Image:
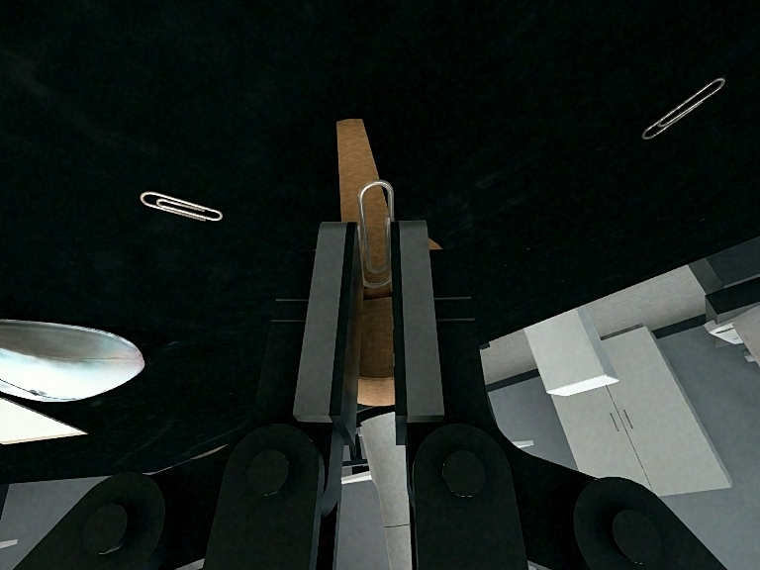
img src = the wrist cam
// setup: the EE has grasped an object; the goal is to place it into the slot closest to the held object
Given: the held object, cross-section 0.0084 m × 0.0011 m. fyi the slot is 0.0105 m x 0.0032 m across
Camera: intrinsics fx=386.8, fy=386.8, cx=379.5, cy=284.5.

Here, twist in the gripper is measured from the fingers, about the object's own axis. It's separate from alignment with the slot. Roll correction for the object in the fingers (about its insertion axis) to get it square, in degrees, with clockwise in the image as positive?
16.0°

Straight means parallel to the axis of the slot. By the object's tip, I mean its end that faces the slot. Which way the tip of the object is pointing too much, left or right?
It points too much to the right.

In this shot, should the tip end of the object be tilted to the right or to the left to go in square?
It should be tilted to the left.

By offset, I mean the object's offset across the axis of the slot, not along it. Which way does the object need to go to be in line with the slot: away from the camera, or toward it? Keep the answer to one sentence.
It needs to go away from the camera.

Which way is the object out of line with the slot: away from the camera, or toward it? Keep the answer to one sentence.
It is out of line toward the camera.

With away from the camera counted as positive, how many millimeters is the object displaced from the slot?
-2.8 mm

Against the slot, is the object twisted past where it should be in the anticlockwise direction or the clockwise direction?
anticlockwise

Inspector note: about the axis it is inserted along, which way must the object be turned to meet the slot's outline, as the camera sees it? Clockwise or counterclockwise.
clockwise

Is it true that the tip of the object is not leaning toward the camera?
No

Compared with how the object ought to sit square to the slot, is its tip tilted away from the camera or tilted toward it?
Toward it

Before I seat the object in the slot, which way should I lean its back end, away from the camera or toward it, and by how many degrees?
Toward the camera, by 12.0 degrees.
